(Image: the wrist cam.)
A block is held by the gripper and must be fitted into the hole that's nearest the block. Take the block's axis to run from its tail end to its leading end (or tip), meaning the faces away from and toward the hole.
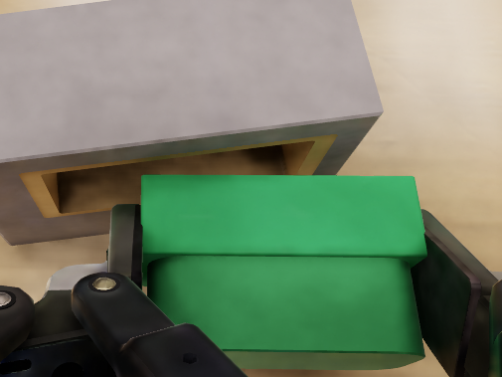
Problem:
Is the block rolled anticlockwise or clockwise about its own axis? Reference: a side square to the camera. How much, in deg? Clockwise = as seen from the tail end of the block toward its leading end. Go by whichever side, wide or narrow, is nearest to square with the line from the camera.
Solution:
11° clockwise

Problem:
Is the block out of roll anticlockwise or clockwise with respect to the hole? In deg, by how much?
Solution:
1° clockwise

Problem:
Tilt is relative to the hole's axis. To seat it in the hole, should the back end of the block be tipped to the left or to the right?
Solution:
right

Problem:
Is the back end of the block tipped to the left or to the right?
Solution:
left

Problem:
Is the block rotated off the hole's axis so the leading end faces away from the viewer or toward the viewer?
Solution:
away

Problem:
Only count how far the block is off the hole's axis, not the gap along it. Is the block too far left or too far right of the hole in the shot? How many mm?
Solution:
Right, 21 mm

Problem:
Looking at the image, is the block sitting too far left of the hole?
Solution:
No
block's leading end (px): (266, 199)
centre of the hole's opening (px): (176, 180)
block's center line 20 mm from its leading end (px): (272, 277)
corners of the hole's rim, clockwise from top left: (40, 174), (316, 140), (289, 185), (59, 213)
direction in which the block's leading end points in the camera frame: [0.02, -0.90, 0.44]
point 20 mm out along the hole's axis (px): (187, 257)
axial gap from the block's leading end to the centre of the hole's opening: 8 mm
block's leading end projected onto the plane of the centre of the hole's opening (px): (260, 170)
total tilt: 8°
